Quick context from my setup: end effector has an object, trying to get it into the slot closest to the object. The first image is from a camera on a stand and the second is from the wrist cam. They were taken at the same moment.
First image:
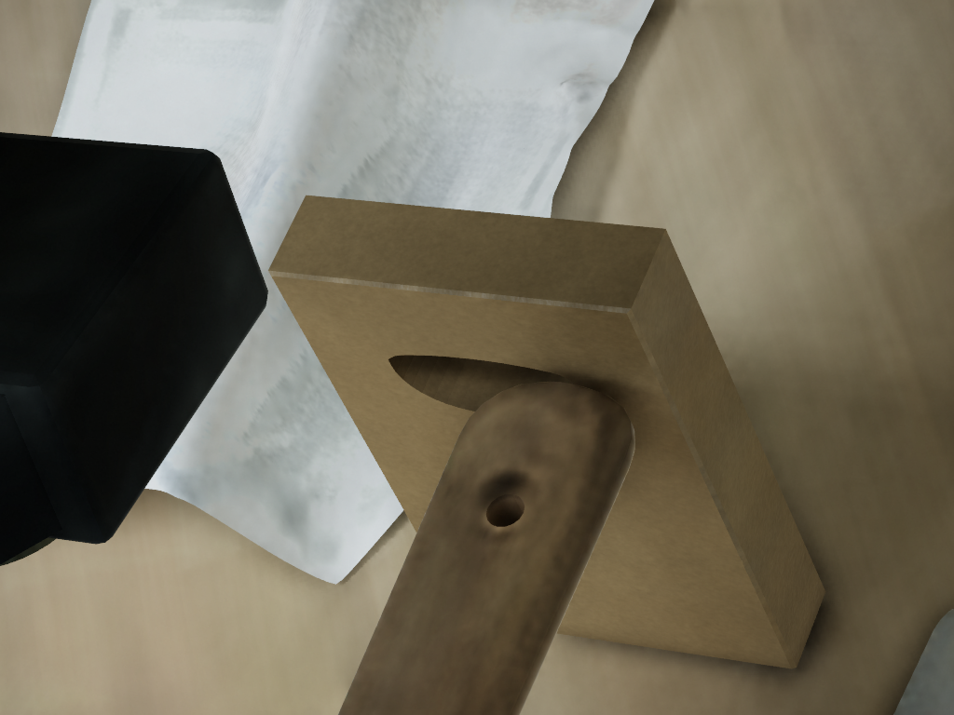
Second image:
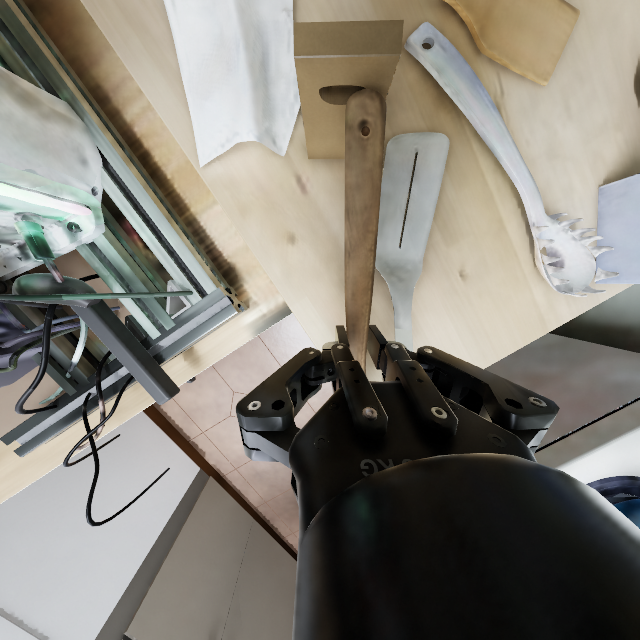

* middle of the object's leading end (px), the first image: (572, 401)
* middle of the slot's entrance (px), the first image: (487, 387)
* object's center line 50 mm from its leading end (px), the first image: (452, 674)
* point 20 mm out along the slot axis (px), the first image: (440, 492)
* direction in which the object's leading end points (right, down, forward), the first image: [0.36, -0.78, 0.52]
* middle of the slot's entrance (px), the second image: (341, 95)
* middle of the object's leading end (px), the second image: (365, 96)
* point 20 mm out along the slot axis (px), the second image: (341, 129)
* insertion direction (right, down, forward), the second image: [0.01, -0.98, -0.19]
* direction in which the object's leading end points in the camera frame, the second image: [0.00, -0.98, -0.18]
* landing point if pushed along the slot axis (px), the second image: (365, 92)
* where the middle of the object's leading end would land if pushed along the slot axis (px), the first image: (577, 390)
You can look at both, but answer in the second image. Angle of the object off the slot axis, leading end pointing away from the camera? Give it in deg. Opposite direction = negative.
1
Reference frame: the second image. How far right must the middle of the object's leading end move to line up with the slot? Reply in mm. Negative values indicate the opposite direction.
-16
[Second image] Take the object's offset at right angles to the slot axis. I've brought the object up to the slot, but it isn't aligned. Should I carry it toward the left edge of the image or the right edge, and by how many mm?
The left edge, 16 mm
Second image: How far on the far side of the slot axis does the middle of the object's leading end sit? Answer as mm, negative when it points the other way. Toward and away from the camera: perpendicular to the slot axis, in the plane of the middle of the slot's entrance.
0
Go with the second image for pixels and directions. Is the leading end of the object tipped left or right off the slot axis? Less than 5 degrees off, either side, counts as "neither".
neither
